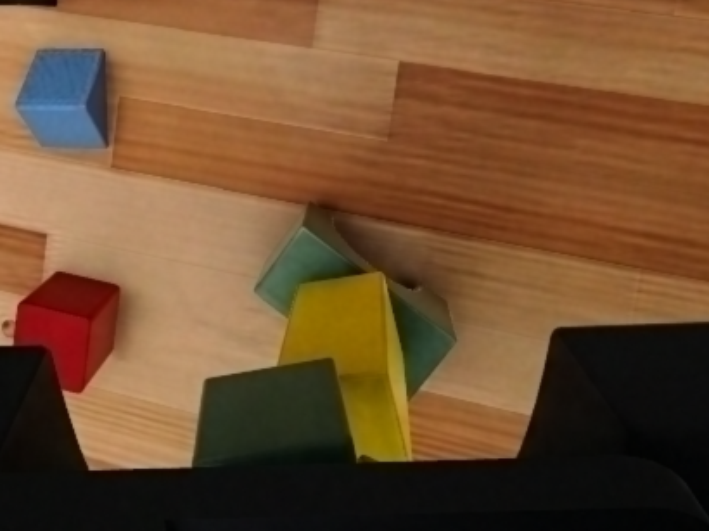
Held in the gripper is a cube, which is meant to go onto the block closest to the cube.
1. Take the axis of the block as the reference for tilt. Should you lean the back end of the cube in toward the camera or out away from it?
away
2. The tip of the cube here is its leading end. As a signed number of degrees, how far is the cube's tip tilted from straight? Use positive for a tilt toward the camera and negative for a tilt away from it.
-3°
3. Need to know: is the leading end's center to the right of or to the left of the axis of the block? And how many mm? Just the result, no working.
Left, 13.8 mm
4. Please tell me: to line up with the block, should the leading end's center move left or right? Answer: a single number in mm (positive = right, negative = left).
13.8
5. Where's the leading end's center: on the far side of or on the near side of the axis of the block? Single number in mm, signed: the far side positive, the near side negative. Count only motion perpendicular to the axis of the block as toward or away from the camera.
-7.8
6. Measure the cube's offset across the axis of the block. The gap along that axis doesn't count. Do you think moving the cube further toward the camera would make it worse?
Yes
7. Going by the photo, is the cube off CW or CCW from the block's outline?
It's off 3° CW.
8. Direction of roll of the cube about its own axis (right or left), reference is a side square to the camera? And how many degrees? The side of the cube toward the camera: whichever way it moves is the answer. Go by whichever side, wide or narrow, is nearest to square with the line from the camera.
Left, 7°
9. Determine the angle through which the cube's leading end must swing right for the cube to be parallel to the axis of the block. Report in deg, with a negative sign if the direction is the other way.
10
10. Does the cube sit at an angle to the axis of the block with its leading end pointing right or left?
Left
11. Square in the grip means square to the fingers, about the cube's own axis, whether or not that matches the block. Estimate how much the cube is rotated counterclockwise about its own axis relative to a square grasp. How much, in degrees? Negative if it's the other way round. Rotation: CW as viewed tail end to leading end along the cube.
8
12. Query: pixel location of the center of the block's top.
(340, 437)
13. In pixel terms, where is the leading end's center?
(279, 429)
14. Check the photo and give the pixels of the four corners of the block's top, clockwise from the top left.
(269, 385), (387, 372), (415, 491), (296, 500)
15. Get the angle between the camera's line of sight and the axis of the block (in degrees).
34°
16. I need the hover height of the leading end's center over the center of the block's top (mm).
14.4 mm
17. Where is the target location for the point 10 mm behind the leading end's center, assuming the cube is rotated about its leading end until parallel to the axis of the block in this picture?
(273, 460)
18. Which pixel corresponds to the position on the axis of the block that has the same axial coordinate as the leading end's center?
(337, 480)
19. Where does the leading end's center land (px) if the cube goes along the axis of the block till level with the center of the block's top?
(288, 392)
